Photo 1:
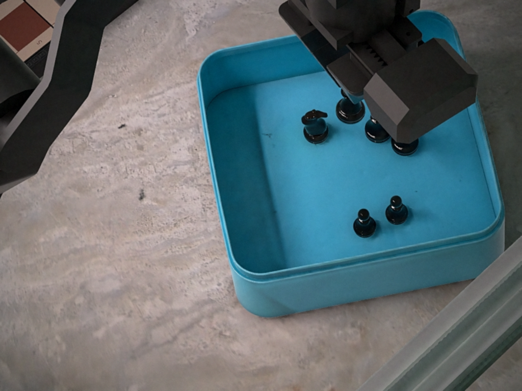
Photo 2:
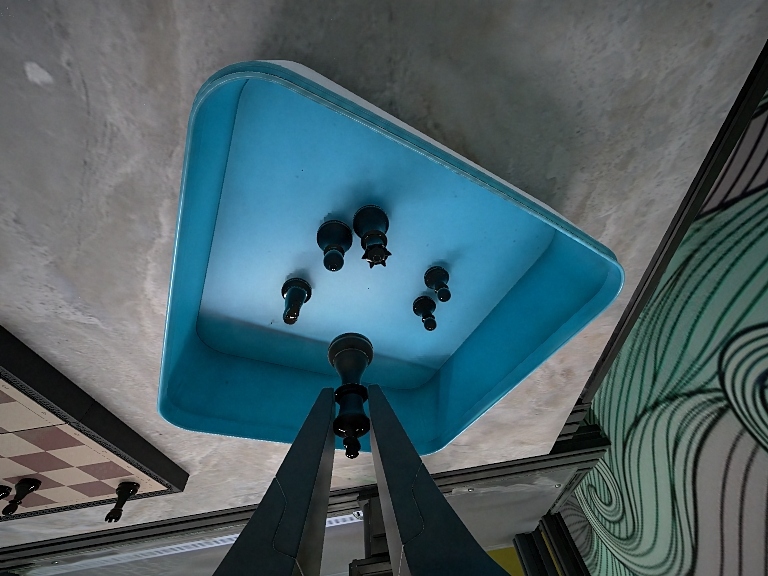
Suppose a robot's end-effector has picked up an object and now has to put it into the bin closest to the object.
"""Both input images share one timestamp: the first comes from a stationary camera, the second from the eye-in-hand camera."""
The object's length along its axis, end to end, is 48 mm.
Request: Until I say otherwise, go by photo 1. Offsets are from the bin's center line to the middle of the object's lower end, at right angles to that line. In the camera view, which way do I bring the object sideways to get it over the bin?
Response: To the left

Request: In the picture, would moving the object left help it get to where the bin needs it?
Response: Yes

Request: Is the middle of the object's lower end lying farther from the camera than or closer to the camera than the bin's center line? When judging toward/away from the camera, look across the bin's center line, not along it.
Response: farther

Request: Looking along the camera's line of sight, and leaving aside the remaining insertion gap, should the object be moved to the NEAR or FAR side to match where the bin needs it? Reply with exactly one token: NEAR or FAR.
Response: NEAR
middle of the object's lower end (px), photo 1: (350, 112)
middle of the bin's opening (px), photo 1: (345, 137)
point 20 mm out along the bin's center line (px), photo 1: (344, 122)
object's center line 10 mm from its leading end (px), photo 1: (350, 104)
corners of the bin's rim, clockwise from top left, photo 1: (194, 54), (449, 5), (508, 226), (234, 279)
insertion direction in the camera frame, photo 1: [0.09, 0.48, 0.87]
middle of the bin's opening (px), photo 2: (376, 359)
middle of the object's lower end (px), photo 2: (350, 348)
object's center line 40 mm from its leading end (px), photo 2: (351, 433)
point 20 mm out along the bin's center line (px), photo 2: (380, 395)
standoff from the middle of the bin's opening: 4 mm
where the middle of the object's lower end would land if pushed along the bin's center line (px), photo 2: (350, 342)
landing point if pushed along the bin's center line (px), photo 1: (350, 115)

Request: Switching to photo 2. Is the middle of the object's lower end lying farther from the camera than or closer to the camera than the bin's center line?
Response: closer

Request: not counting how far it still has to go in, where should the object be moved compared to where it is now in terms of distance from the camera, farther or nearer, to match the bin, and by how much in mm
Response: farther, 13 mm

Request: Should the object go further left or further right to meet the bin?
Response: right
